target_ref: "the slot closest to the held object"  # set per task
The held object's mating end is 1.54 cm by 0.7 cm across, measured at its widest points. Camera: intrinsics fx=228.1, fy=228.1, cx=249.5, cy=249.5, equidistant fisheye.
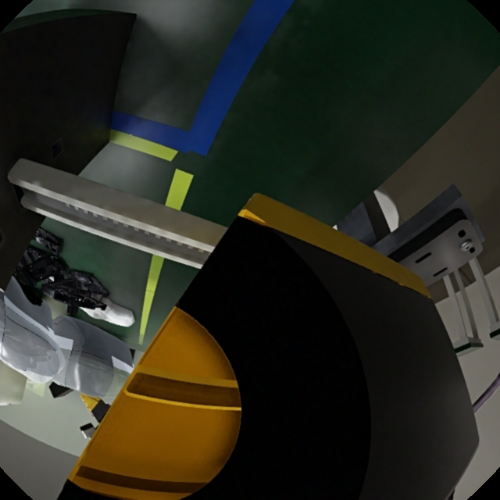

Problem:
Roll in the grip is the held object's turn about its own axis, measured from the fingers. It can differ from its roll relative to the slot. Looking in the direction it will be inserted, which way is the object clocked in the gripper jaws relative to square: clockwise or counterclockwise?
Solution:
Counterclockwise

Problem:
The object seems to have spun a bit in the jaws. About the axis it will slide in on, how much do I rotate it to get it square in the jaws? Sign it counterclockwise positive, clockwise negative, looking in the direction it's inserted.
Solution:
-10°

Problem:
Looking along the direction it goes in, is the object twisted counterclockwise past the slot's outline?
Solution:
Yes.

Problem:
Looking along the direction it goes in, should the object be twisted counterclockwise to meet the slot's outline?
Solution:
No.

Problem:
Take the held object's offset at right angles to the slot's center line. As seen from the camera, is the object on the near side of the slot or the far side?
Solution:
near

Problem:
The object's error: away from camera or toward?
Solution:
Toward the camera.
